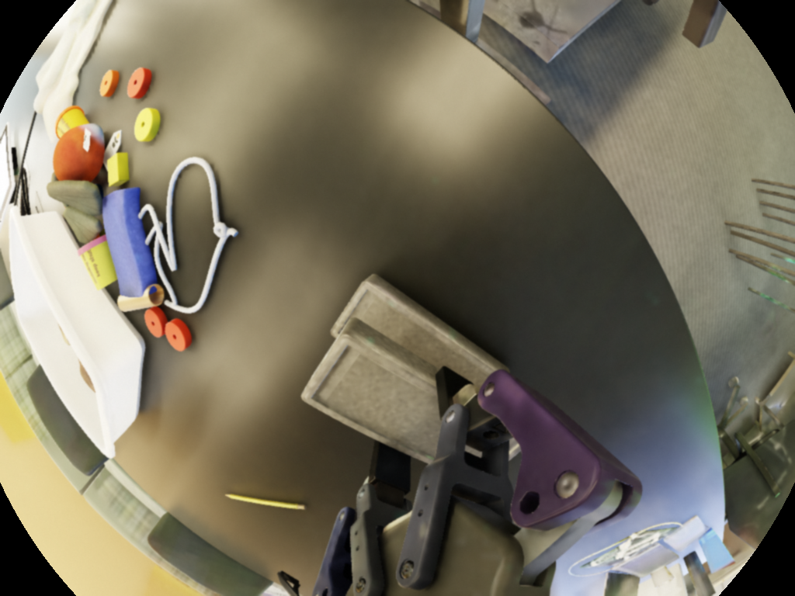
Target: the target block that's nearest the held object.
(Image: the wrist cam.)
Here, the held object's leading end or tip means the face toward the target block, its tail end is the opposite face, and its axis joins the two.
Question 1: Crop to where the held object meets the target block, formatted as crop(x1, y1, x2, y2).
crop(310, 220, 590, 500)
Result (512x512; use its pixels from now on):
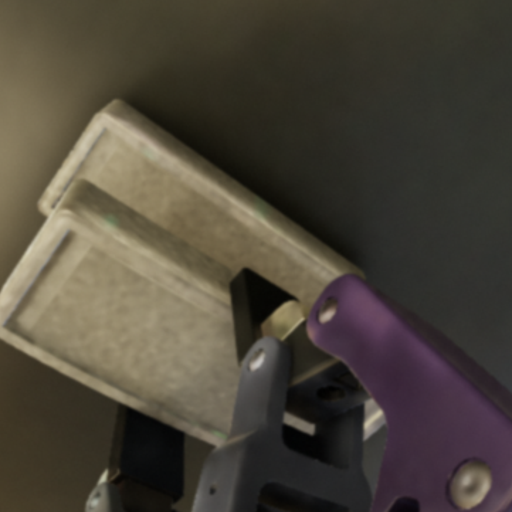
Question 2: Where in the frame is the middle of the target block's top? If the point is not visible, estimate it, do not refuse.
(209, 261)
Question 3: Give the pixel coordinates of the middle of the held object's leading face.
(205, 326)
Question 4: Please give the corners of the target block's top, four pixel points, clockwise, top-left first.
(99, 107), (380, 304), (295, 378), (32, 209)
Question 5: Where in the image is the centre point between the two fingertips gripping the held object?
(203, 345)
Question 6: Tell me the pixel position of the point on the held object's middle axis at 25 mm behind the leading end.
(209, 377)
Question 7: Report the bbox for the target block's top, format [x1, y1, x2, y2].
[32, 107, 380, 378]
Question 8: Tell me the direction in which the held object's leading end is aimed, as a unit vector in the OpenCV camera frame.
[0.02, -0.32, 0.95]
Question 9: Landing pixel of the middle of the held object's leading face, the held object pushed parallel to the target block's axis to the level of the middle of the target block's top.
(211, 284)
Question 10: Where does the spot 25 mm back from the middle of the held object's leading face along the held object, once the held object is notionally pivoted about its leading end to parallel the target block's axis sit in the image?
(197, 378)
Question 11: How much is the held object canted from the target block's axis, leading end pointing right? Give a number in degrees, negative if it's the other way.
-7
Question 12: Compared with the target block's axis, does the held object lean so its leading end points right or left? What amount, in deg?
Left, 7 degrees
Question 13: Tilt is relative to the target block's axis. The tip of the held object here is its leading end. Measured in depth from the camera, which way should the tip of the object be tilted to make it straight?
Toward the camera
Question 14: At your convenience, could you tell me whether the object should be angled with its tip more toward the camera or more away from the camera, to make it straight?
Toward
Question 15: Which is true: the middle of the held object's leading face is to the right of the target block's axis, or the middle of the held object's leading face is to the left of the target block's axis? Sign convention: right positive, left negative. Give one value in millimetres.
+1.7
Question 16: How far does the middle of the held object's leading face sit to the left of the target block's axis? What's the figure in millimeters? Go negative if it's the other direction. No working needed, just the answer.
-1.7
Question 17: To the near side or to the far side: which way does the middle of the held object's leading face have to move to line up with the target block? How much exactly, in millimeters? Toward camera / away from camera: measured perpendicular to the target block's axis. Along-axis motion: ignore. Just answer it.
Near side, 9.9 mm
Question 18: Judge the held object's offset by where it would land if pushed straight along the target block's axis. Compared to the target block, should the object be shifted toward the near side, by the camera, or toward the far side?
Toward the near side, 9.9 mm.
